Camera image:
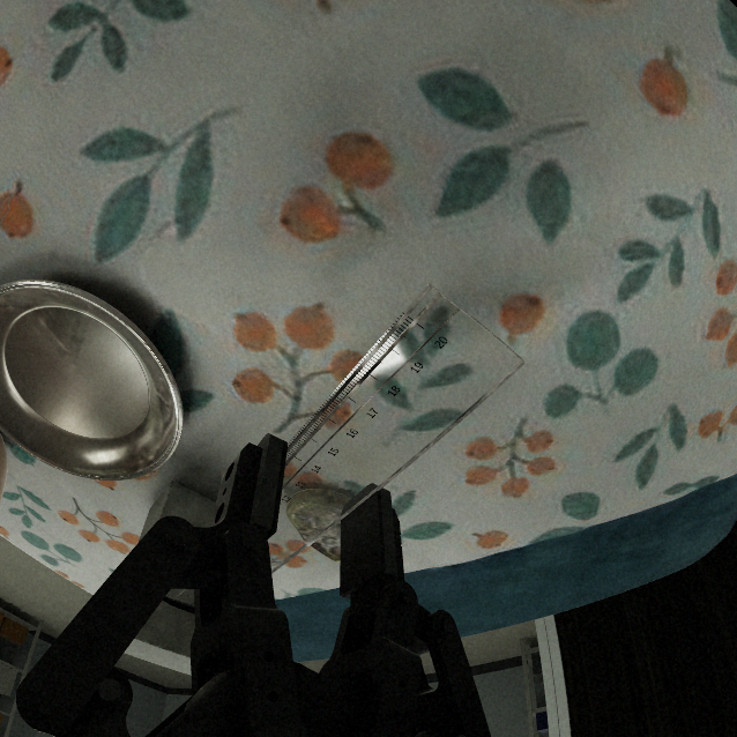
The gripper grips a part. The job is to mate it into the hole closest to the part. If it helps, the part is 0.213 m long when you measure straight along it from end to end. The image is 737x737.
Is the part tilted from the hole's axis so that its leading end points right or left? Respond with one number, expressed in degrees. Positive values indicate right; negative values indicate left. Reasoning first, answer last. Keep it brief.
Leading end at (188, 604)
50 mm back along its center line: (220, 575)
If it were straight, that would be at (228, 580)
The difference has a component of 8.2 px left
At about 1.85 px/mm, that's 8.2 / 1.85 = 4.4 mm
Its rear end leans asin(4.4 / 50) = 5° that way, so its leading end points right
Answer: 5

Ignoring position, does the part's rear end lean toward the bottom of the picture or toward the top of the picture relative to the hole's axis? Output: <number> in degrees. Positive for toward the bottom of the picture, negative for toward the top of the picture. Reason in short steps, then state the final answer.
Leading end at (188, 604)
50 mm back along its center line: (220, 575)
If it were straight, that would be at (228, 580)
The difference has a component of 3.2 px toward the top of the picture
At about 1.85 px/mm, that's 3.2 / 1.85 = 1.7 mm
Its rear end leans asin(1.7 / 50) = 2° that way, so its leading end points toward the bottom of the picture
Answer: -2
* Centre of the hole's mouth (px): (185, 606)
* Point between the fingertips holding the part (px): (316, 489)
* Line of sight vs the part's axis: 26 deg
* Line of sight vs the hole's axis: 28 deg
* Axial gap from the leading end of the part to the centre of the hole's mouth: 4.2 mm
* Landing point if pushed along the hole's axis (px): (185, 606)
